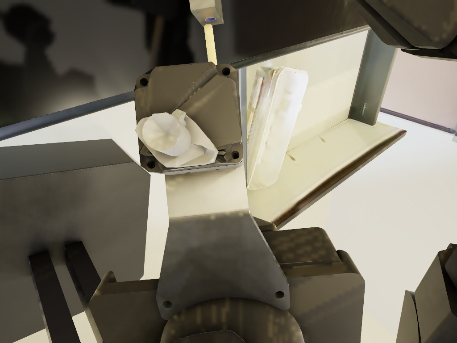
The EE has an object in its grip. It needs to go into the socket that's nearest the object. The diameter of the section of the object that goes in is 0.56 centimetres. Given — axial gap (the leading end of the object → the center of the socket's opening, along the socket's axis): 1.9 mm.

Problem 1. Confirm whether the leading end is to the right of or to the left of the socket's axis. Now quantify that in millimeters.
left, 1.8 mm
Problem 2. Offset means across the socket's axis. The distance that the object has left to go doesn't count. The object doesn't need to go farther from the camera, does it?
No, it doesn't.
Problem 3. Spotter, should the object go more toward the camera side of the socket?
Yes
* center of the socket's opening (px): x=210, y=19
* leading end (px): x=207, y=24
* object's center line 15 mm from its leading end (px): x=211, y=49
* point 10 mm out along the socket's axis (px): x=212, y=36
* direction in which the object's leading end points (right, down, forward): [-0.12, -0.97, -0.20]
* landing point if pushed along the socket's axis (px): x=207, y=21
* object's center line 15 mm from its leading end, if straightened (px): x=210, y=49
